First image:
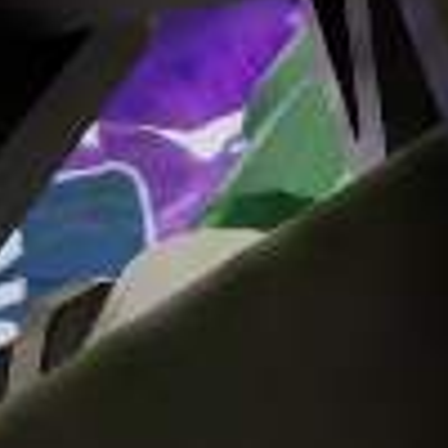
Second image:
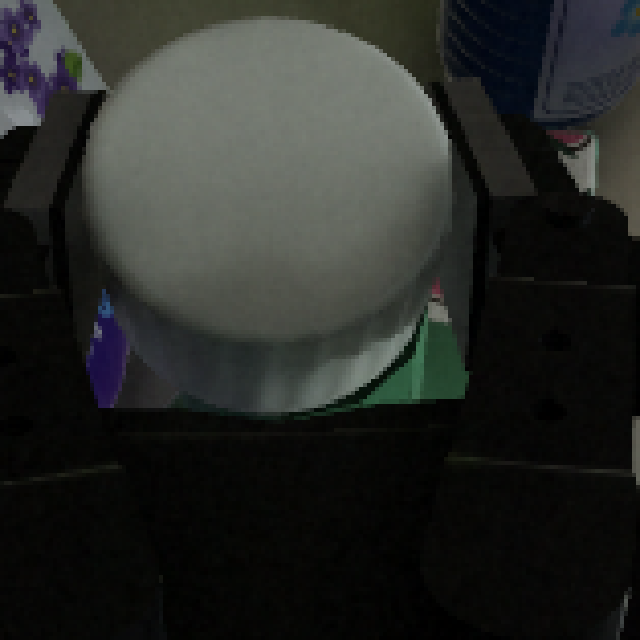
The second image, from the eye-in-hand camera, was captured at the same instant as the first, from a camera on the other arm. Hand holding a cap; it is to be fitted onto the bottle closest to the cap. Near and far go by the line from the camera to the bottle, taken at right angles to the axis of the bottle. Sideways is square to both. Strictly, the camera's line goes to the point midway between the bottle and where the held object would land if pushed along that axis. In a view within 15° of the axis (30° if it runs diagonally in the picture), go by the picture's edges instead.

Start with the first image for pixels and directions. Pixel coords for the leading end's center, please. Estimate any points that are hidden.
(243, 300)

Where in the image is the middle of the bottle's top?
(281, 268)

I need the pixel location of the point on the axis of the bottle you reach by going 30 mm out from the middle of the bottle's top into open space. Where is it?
(193, 403)

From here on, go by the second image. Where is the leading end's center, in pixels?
(268, 266)

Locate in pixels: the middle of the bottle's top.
(293, 296)

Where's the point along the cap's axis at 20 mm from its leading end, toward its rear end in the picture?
(269, 212)

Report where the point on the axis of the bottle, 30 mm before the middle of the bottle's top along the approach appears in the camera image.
(282, 170)

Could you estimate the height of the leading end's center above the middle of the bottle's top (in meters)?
0.008

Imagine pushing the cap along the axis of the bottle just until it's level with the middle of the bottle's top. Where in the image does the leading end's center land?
(272, 295)

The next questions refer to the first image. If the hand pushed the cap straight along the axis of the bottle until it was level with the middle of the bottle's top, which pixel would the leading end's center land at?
(265, 266)

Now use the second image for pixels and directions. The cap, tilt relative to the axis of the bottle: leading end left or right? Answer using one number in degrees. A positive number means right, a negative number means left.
-3

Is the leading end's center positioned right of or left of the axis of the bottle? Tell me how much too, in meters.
0.003 m left

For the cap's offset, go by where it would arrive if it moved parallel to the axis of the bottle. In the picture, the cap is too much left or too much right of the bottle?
Too much left

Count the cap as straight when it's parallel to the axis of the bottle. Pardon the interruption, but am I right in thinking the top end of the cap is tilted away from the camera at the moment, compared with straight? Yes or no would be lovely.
No
